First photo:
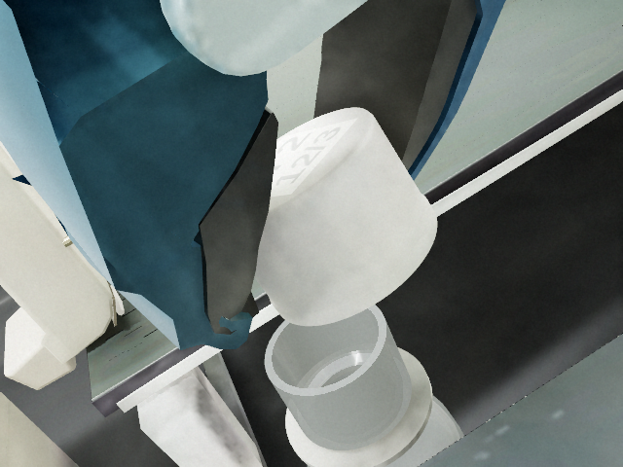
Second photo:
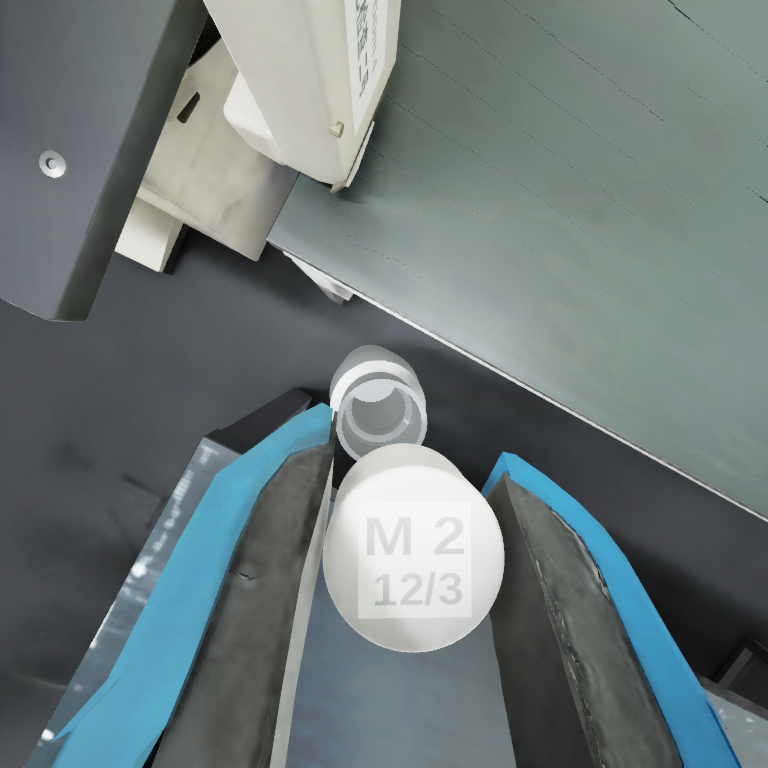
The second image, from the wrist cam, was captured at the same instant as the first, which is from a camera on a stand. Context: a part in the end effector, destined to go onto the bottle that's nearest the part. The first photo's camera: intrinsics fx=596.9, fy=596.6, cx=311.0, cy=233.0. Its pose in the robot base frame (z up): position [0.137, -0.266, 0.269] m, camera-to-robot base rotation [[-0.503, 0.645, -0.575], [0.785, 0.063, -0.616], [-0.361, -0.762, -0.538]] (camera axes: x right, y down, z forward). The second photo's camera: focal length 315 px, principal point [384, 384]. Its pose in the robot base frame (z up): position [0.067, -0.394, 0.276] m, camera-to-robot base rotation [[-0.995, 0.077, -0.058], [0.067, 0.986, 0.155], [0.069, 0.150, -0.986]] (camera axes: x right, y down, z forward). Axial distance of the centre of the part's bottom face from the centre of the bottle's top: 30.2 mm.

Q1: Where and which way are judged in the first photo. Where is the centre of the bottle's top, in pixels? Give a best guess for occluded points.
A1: [324, 341]
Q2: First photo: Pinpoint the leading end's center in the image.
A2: [352, 256]
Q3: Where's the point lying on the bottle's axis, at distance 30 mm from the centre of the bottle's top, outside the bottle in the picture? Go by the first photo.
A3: [280, 259]
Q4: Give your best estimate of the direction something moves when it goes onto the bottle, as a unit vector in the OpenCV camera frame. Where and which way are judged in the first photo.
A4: [0.36, 0.76, 0.54]
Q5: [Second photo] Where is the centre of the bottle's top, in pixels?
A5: [382, 424]
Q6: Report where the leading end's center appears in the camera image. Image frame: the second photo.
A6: [403, 513]
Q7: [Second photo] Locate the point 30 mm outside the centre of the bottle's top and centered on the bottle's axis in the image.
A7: [388, 452]
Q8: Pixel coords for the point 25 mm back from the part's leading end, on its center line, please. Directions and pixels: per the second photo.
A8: [413, 554]
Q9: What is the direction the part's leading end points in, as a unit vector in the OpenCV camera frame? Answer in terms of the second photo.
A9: [-0.03, 0.05, 1.00]
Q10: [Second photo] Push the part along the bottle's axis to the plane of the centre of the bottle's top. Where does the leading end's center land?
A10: [393, 470]
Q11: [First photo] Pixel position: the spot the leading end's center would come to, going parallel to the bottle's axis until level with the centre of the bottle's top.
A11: [391, 345]
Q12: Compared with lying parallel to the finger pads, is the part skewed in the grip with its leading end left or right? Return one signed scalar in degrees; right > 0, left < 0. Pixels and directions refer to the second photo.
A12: +1
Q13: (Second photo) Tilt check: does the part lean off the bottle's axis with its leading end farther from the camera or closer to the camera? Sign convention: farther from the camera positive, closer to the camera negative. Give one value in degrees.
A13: +12
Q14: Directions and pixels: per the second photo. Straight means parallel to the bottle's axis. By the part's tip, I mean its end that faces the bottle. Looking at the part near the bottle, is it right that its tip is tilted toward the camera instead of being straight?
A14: No
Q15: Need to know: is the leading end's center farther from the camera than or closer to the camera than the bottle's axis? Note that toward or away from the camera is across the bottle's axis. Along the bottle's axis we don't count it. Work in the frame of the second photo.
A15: Farther
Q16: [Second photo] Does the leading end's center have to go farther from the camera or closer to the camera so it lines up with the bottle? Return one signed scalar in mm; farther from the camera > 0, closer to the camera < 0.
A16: -19.5
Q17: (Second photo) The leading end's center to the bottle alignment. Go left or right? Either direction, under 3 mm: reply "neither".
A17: neither
